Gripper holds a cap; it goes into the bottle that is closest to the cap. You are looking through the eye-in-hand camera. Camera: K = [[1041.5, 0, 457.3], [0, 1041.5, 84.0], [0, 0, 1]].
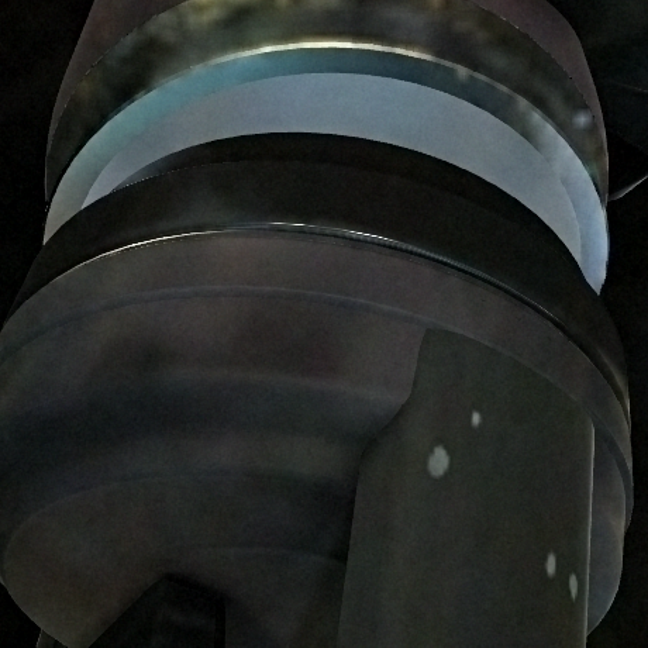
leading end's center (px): (335,320)
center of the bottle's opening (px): (333,278)
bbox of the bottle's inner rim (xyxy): [71, 71, 580, 436]
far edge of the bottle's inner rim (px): (330,436)
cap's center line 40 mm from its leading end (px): (275,630)
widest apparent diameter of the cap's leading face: 522 px
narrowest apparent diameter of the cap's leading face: 316 px
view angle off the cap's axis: 54°
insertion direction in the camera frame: [-0.09, -0.57, 0.81]
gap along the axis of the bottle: 7 mm
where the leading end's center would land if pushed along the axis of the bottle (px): (335,282)
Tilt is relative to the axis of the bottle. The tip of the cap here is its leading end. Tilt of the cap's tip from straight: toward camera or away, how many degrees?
Toward, 6°
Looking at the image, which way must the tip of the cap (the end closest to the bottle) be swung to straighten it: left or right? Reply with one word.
left
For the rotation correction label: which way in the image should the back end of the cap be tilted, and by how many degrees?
Right, 8°
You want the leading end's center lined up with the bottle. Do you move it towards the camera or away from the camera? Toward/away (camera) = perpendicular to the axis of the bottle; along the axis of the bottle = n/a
towards
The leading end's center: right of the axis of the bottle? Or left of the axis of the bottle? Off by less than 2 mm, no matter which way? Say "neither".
neither
